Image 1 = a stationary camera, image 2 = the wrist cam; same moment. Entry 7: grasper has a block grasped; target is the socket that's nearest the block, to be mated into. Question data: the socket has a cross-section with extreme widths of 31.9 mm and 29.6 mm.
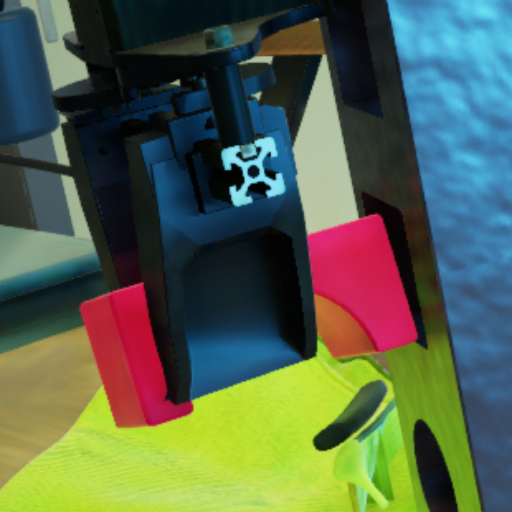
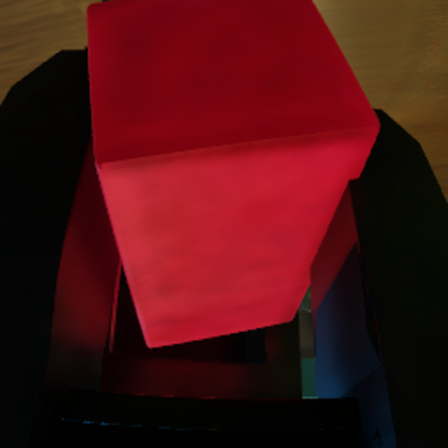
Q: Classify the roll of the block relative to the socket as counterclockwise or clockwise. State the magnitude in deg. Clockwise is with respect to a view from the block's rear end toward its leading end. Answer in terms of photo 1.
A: Counterclockwise, 13 deg
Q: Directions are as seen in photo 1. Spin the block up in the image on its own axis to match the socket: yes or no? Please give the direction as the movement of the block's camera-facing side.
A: No
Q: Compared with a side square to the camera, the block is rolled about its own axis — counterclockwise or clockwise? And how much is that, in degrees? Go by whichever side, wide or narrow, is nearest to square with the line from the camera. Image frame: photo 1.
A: Clockwise, 1 deg
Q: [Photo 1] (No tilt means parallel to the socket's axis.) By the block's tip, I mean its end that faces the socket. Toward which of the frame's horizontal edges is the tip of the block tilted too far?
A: Toward the top edge
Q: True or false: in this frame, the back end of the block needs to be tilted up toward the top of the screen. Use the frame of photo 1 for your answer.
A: True
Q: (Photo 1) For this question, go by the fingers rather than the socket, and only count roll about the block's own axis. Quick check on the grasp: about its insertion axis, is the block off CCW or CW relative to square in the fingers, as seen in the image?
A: CCW
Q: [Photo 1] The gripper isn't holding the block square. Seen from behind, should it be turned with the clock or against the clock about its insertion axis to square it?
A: It should be turned with the clock.
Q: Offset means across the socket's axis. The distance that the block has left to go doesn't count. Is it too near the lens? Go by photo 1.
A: No
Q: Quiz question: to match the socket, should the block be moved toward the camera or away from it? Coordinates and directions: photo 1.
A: Toward it
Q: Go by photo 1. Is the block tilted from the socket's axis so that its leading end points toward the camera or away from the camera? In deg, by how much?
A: Away, 7 deg
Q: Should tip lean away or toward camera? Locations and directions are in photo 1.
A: toward
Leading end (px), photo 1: (377, 282)
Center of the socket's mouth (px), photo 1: (393, 268)
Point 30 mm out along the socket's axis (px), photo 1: (255, 303)
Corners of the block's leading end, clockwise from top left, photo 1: (336, 227), (381, 212), (420, 340), (372, 347)
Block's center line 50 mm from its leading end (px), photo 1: (153, 351)
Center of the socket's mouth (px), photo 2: (191, 291)
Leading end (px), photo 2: (207, 275)
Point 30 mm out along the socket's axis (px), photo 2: (215, 222)
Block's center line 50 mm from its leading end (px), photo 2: (216, 104)
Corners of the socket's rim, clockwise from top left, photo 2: (122, 222), (263, 236), (266, 364), (108, 353)
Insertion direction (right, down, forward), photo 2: [-0.19, 0.52, 0.83]
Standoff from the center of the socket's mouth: 3 mm
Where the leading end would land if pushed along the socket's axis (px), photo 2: (205, 281)
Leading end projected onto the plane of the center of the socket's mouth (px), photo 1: (392, 278)
